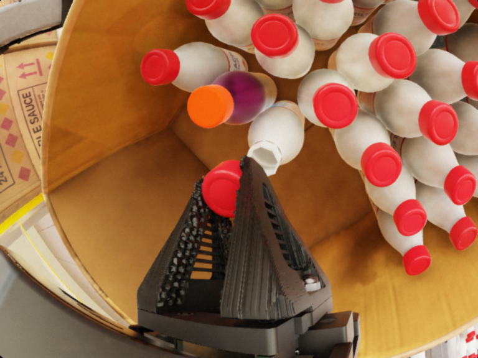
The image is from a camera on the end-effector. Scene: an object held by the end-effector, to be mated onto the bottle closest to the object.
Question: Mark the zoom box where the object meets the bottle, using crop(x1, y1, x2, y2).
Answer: crop(200, 110, 320, 230)
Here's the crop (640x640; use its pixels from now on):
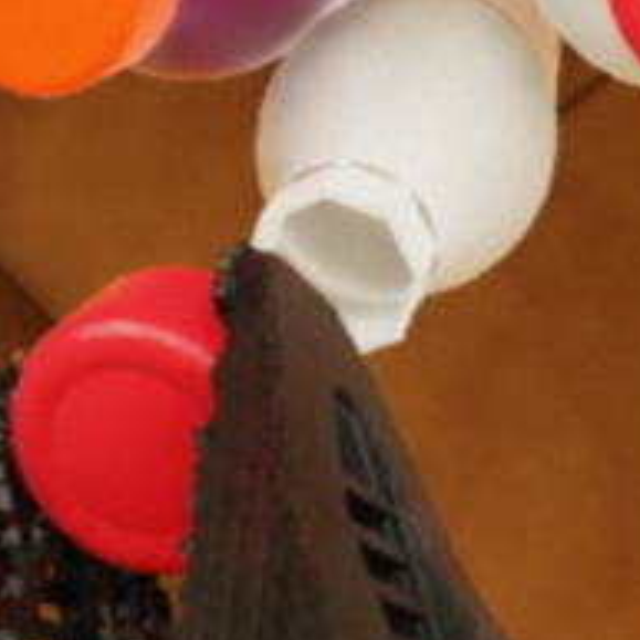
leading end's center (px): [186, 397]
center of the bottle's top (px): [332, 276]
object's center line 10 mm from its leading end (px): [150, 437]
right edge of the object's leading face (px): [319, 421]
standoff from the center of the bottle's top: 30.1 mm
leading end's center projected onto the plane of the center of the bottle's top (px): [261, 288]
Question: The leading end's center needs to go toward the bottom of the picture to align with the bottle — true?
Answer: no
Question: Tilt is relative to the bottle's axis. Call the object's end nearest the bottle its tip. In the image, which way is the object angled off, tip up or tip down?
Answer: Tip down
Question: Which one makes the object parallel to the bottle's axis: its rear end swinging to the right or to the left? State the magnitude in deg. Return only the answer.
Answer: right, 2.3°
